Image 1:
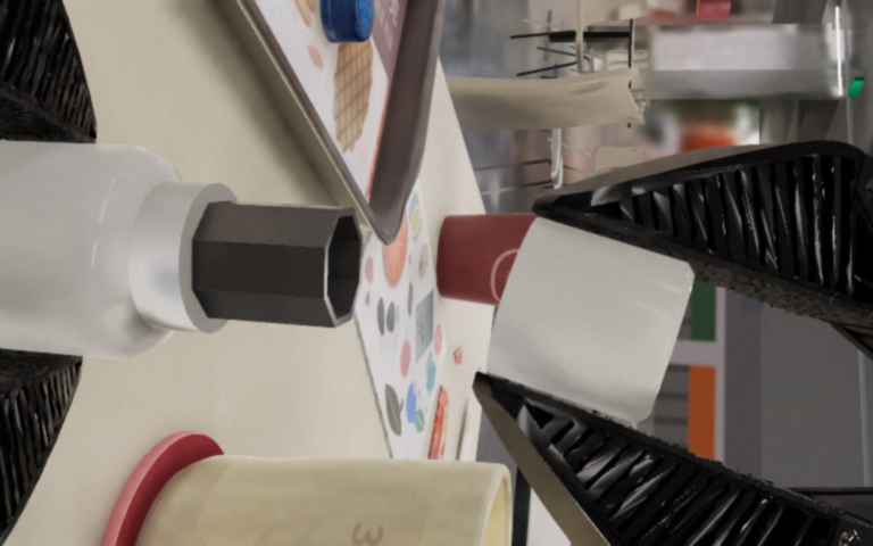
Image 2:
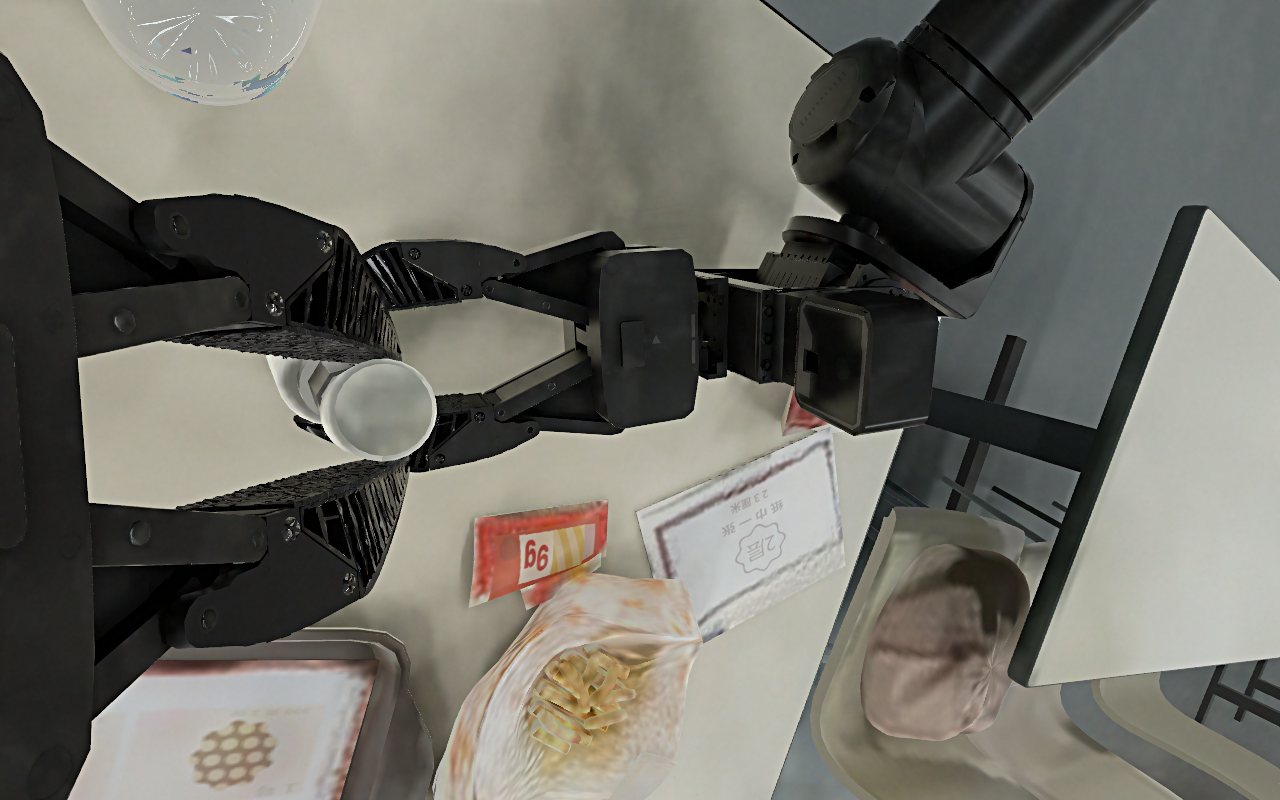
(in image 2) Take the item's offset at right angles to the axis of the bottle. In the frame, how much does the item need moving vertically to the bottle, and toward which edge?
2.9 mm, toward the bottom edge
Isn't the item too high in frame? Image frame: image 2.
Yes
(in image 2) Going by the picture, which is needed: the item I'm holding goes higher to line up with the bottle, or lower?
lower
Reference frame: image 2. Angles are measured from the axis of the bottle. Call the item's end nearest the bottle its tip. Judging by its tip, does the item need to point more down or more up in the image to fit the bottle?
up
